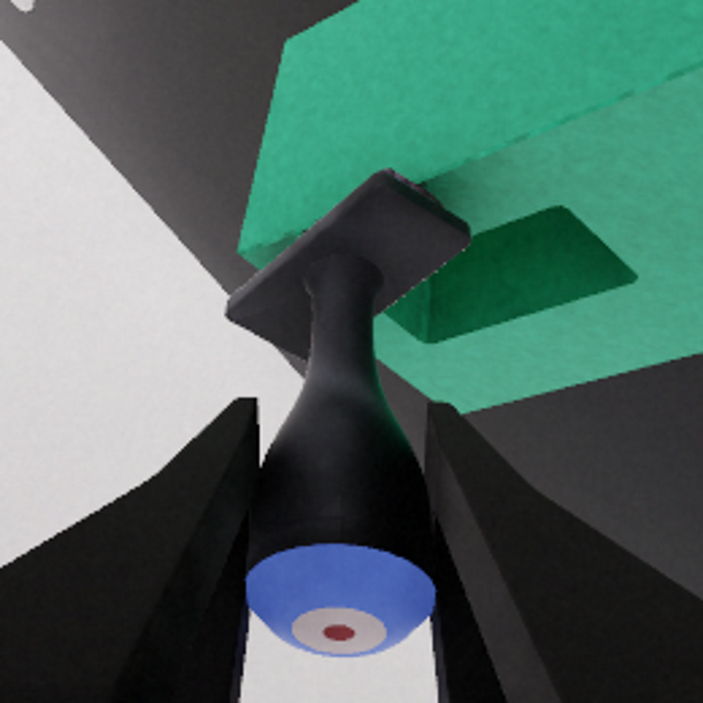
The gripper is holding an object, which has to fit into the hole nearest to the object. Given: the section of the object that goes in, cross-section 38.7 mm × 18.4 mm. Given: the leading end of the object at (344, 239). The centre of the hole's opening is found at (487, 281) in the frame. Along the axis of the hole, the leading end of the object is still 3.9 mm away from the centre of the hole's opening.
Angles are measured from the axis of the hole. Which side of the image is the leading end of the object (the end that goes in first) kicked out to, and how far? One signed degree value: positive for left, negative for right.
6°
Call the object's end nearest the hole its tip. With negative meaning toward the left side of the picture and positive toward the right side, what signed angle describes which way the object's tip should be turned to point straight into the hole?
+6°
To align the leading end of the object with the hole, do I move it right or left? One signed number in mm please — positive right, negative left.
23.4
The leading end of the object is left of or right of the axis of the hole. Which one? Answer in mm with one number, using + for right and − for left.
-23.4
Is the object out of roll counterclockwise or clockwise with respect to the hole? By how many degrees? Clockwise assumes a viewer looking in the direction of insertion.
Counterclockwise, 11°
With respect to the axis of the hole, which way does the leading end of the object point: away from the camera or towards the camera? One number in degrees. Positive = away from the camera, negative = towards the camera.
8
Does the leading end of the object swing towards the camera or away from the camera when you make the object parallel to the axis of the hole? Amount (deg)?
Towards, 8°
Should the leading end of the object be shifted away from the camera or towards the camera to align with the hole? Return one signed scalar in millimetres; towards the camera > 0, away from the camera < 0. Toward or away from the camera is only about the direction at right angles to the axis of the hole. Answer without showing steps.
-12.4
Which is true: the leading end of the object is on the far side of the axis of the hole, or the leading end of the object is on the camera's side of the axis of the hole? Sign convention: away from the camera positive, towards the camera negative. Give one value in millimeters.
-12.4
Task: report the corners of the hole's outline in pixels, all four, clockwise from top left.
(344, 282), (562, 202), (643, 280), (426, 346)
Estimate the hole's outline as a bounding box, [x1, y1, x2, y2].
[344, 202, 643, 346]
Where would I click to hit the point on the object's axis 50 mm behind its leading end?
(340, 545)
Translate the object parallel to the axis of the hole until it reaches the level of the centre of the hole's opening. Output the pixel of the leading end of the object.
(347, 219)
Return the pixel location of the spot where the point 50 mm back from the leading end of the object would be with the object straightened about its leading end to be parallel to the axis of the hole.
(295, 566)
